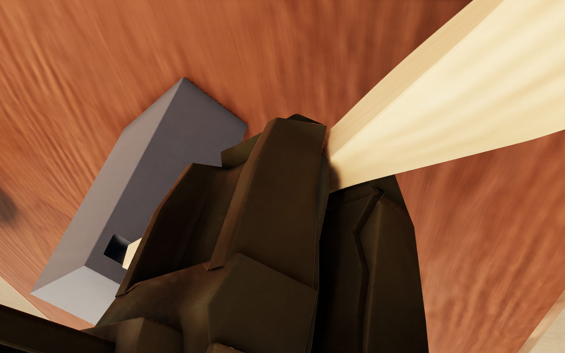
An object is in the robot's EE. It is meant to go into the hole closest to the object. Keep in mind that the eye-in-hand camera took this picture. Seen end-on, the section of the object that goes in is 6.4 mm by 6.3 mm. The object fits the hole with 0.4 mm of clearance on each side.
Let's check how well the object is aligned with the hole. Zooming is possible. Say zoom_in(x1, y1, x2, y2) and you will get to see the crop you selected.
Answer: zoom_in(30, 173, 210, 353)
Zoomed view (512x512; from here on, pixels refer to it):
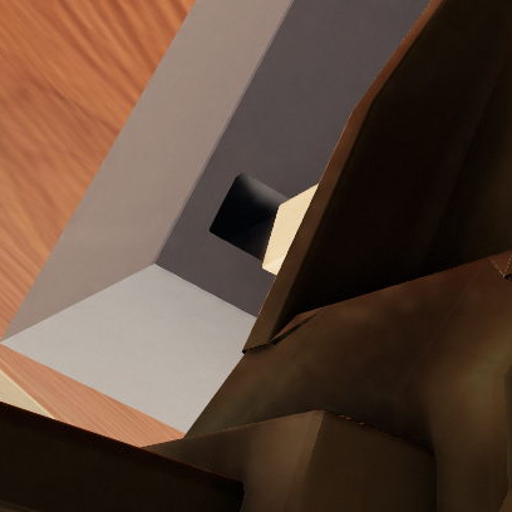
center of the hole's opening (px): [253, 217]
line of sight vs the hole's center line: 26 deg
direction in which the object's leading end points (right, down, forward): [-0.64, 0.32, 0.70]
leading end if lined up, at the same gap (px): [377, 154]
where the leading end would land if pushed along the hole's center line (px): [182, 302]
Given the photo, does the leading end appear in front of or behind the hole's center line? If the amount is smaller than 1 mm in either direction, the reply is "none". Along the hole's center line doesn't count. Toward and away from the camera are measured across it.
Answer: in front
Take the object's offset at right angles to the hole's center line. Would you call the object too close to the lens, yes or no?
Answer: Yes
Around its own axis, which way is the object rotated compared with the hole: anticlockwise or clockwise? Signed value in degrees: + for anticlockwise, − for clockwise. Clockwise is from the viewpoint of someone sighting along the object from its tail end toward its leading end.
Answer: 9
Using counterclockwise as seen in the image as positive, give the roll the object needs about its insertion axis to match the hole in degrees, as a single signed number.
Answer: -9
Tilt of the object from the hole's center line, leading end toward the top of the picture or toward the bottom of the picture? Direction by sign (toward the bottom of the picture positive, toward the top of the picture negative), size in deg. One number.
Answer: 1
